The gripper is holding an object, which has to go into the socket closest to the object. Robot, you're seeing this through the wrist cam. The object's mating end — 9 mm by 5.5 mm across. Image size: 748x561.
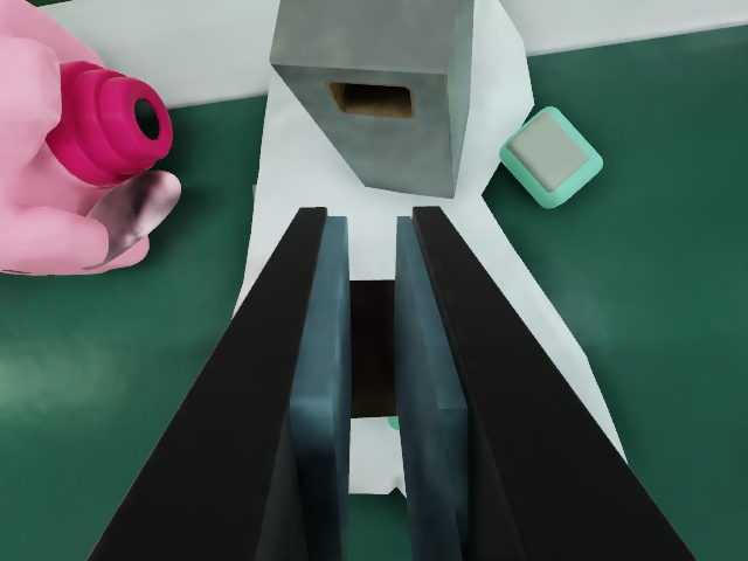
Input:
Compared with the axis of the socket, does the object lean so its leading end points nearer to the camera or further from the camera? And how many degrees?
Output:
nearer, 1 deg

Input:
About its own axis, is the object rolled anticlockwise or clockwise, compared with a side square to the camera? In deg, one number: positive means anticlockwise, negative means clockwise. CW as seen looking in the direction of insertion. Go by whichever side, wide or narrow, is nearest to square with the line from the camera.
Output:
-6

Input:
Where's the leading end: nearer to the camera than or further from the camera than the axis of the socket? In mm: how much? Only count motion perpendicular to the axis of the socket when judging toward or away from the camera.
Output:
further, 1 mm

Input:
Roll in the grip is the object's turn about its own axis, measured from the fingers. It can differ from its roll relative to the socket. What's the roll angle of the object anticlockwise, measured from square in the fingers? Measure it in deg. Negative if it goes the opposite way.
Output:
-5

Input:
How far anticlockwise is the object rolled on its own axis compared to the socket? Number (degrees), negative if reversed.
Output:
-18

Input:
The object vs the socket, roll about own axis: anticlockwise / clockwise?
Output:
clockwise

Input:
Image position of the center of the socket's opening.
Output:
[372, 101]

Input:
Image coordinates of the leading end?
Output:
[371, 280]

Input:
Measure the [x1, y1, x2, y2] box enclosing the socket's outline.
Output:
[323, 81, 416, 118]

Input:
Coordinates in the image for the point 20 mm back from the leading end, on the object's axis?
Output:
[373, 395]

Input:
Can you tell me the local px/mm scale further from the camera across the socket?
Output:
2.6

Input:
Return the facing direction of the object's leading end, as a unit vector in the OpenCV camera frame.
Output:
[-0.02, -1.00, 0.01]

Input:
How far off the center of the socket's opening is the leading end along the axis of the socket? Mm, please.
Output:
31 mm

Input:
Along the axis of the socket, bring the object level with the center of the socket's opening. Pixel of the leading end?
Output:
[401, 108]
